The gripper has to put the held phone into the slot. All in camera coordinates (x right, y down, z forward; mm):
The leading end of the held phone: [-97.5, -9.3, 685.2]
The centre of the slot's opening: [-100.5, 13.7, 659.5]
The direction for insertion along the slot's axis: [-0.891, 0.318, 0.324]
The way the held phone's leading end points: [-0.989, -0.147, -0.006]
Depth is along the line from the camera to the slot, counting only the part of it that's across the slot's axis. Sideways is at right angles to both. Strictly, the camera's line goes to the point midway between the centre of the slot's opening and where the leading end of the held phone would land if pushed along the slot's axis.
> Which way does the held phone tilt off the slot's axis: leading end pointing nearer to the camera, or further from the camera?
nearer
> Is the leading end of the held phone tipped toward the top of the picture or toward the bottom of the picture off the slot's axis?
up
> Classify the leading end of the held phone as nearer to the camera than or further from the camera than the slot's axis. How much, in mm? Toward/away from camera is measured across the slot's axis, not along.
further, 28.8 mm
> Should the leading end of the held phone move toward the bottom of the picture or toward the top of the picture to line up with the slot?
down
